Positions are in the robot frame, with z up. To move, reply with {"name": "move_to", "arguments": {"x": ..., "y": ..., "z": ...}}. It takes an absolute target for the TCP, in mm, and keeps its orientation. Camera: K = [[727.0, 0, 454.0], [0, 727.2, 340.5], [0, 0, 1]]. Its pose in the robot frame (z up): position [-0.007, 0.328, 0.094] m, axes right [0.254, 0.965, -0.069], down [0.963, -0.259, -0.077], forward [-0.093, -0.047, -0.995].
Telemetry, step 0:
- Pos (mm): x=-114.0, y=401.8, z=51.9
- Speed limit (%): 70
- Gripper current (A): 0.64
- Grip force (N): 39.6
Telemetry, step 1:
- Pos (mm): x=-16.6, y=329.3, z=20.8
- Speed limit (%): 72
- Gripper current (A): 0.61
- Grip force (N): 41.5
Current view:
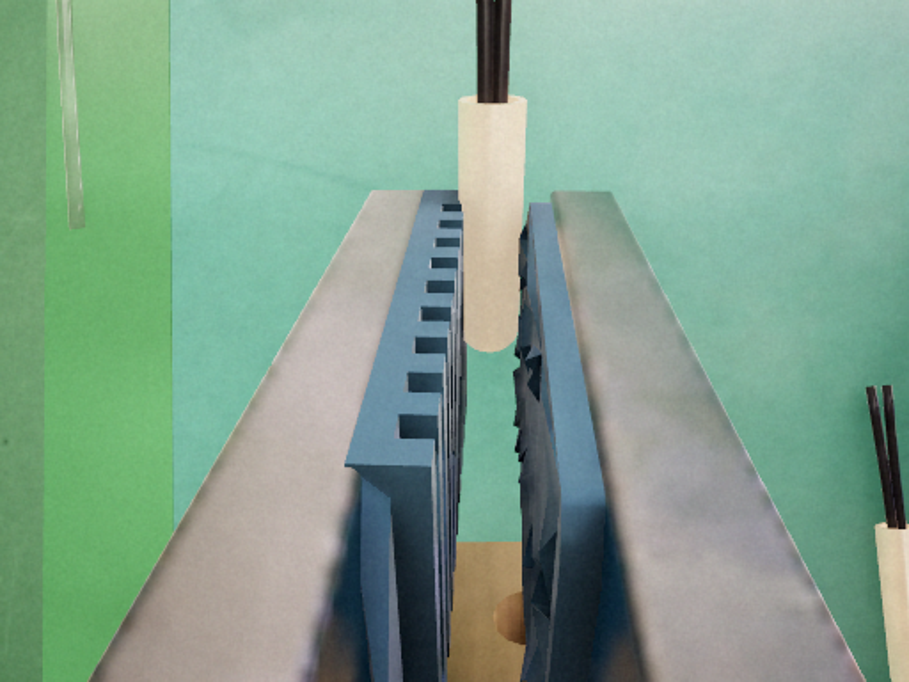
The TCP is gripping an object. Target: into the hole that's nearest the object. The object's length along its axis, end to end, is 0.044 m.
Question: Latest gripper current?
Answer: 0.61 A
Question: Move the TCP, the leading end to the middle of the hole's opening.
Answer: {"name": "move_to", "arguments": {"x": 10.9, "y": 326.0, "z": 17.0}}
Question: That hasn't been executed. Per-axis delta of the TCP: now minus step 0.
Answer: x=97.4, y=-72.5, z=-31.1
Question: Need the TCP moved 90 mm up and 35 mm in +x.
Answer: {"name": "move_to", "arguments": {"x": 18.4, "y": 329.3, "z": 110.8}}
